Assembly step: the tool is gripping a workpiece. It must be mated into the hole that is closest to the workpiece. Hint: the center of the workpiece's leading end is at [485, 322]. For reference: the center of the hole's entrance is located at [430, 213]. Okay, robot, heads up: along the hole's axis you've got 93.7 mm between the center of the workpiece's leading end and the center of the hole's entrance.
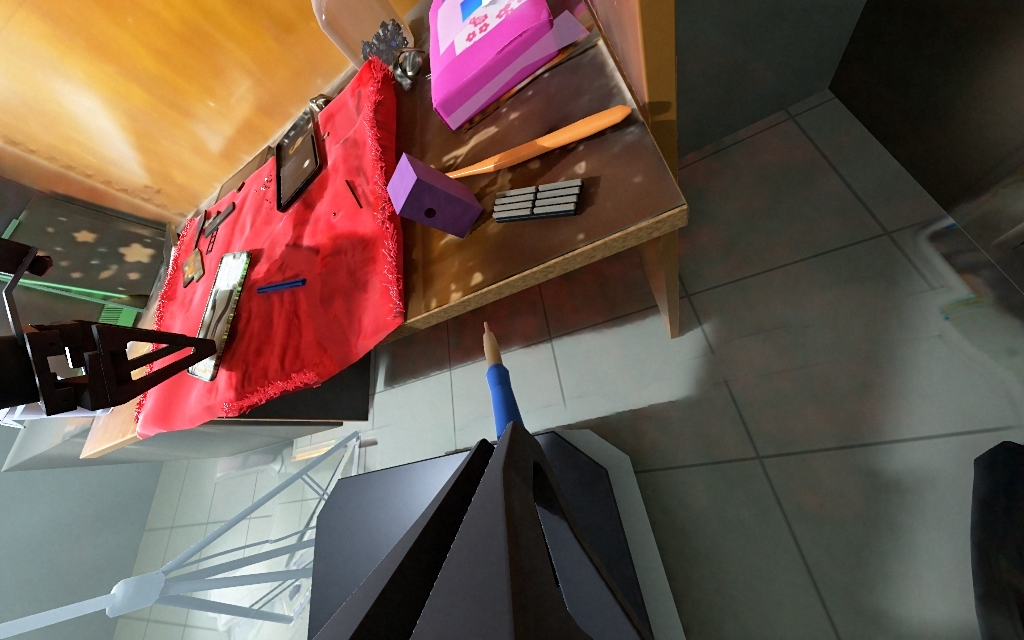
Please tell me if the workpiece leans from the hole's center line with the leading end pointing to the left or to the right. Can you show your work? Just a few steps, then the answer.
Leading end at [485, 322]
50 mm back along its center line: [508, 417]
If it were straight, that would be at [532, 416]
The difference has a component of 22.1 px to the left
At about 2.57 px/mm, that's 22.1 / 2.57 = 8.6 mm
Its back end leans asin(8.6 / 50) = 10° that way, so its leading end points to the right
Answer: Right
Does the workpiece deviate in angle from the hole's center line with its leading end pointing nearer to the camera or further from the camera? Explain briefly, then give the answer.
If it were straight, the workpiece would be seen about 58° from end-on
It's seen about 47° from end-on
Its back end leans 58 - 47 = 11° nearer to the camera, so its leading end points further from the camera
Answer: Further
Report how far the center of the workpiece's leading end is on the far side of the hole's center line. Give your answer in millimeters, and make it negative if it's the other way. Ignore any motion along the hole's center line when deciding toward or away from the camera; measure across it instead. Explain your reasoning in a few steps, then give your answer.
Leading end at [485, 322], hole at [430, 213]
Gap along the axis ≈ 93.7 mm
Pushed straight in, it lands at [429, 212]
Its miss has a component of 0.7 px nearer to the camera
Scale that way ≈ 1.37 px/mm
Offset = 0.7 / 1.37 = 0.5 mm
Answer: -0.5
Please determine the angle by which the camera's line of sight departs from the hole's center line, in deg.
36°
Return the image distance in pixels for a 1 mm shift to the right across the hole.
1.6
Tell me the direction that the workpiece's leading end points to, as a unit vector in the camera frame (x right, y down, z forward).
[-0.23, -0.71, 0.67]
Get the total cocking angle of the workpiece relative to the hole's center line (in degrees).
15°
